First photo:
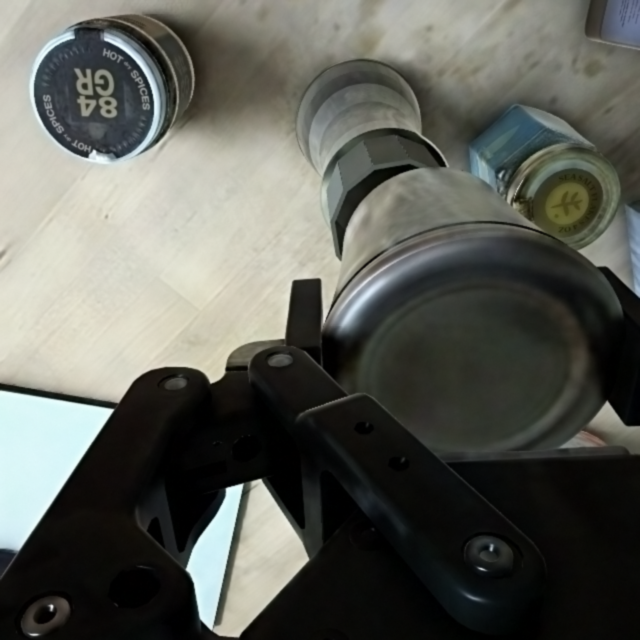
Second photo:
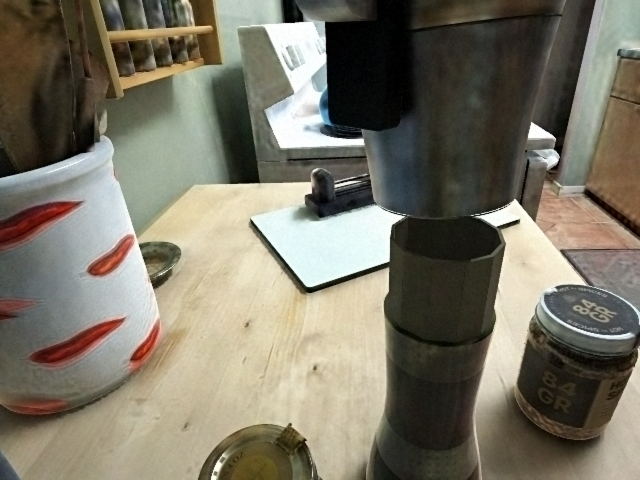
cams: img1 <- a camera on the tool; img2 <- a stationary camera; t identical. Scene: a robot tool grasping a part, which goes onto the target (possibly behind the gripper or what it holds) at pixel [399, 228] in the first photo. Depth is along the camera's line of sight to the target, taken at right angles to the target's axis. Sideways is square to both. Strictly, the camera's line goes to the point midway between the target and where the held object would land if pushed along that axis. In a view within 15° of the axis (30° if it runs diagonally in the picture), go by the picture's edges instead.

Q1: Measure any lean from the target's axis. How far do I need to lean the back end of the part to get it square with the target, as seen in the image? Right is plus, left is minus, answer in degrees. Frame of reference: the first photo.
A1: 3°

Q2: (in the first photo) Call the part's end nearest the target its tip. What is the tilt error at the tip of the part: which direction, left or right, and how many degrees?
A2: Right, 3°

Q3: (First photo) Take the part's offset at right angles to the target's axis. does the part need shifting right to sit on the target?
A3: no

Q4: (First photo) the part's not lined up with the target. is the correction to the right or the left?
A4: to the left

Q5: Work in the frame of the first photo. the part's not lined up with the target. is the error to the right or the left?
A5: to the right

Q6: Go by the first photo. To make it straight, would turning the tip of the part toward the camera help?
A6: No

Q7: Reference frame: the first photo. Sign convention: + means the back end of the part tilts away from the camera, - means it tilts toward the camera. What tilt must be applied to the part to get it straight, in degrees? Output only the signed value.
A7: -4
